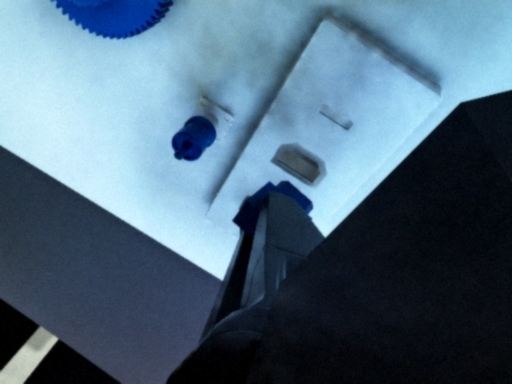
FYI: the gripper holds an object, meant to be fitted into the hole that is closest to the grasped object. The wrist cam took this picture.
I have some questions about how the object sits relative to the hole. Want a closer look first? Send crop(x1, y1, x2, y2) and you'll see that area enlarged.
crop(260, 130, 380, 250)
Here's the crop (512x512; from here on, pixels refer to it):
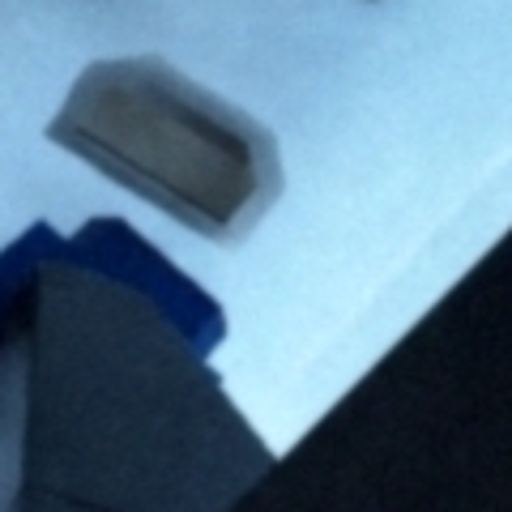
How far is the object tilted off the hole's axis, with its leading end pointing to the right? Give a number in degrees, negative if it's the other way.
14
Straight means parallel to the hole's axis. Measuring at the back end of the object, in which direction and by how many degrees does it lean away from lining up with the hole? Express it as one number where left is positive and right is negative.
+14°
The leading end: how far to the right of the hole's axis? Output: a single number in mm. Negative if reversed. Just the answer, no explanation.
3.0
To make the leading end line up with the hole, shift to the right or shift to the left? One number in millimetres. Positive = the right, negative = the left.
-3.0
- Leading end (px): (149, 288)
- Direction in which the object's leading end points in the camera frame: [0.50, -0.42, 0.76]
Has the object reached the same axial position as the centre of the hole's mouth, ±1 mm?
No
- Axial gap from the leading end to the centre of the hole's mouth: 21.2 mm
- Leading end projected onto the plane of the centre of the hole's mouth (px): (198, 166)
